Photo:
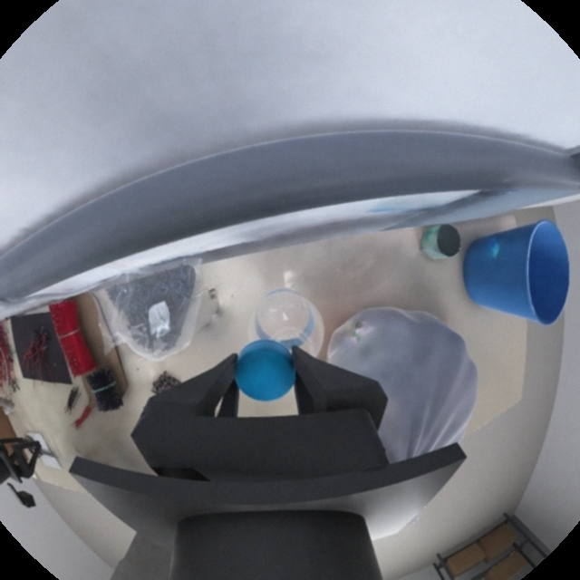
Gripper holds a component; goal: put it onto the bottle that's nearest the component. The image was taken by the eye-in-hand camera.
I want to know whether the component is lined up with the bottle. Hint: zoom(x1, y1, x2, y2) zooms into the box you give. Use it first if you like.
zoom(180, 290, 340, 450)
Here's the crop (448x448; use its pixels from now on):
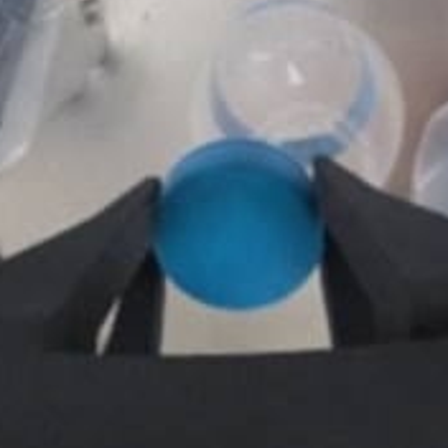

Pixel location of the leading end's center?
(239, 211)

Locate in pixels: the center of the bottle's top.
(311, 188)

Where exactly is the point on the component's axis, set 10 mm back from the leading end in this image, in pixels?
(237, 233)

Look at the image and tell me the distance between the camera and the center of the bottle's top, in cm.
15.0 cm

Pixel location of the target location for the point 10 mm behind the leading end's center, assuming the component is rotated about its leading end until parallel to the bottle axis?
(237, 229)

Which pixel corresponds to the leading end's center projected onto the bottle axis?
(313, 193)

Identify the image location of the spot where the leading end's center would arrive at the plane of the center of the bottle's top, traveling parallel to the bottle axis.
(239, 205)

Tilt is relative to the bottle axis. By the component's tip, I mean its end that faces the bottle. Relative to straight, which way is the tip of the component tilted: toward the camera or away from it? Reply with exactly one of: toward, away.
toward

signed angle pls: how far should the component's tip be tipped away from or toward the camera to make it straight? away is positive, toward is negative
+6°

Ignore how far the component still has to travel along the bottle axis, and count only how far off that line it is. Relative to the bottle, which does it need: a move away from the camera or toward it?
toward

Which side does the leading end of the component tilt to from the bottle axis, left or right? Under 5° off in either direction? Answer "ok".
ok

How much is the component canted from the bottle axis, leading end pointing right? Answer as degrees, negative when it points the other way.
0
